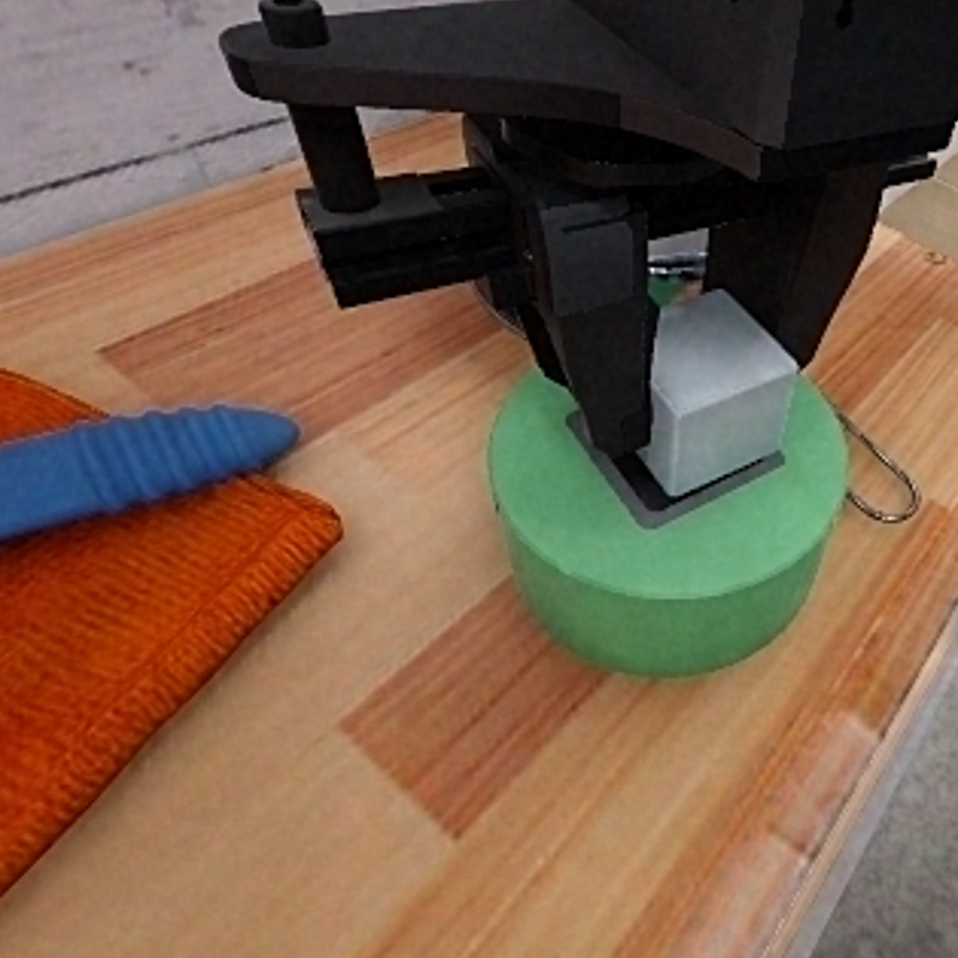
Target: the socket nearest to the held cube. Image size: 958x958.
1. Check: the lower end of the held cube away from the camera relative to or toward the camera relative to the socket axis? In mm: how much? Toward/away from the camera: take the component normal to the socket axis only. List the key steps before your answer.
Bottom at [693, 433], socket at [675, 438]
Gap along the axis ≈ 1.0 mm
Pushed straight in, it lands at [693, 436]
Its miss has a component of 3.7 px away from the camera
Scale that way ≈ 3.84 px/mm
Offset = 3.7 / 3.84 = 1.0 mm
So: Away, 1.0 mm
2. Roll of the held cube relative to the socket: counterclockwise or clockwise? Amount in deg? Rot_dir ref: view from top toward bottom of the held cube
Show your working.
Across its bottom, its midline runs from [636, 456] to [745, 411]
Matched to the socket, that would run from [636, 457] to [745, 411]
So it's rolled about 1° clockwise
So: Clockwise, 1°
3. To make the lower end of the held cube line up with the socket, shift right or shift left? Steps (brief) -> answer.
Bottom at [693, 433], socket at [675, 438]
Gap along the axis ≈ 1.0 mm
Pushed straight in, it lands at [693, 436]
Its miss has a component of 17.0 px right
Scale that way ≈ 5.18 px/mm
Offset = 17.0 / 5.18 = 3.3 mm
So: Left
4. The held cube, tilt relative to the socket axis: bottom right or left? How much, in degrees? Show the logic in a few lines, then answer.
Bottom at [693, 433]
20 mm back along its center line: [702, 356]
If it were straight, that would be at [699, 356]
The difference has a component of 2.4 px right
At about 5.8 px/mm, that's 2.4 / 5.8 = 0.4 mm
Its top leans asin(0.4 / 20) = 1° that way, so its bottom points left
So: Left, 1°
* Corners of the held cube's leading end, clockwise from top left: [604, 413], [712, 373], [781, 452], [670, 503]
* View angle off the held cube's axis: 42°
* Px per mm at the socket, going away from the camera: 3.9
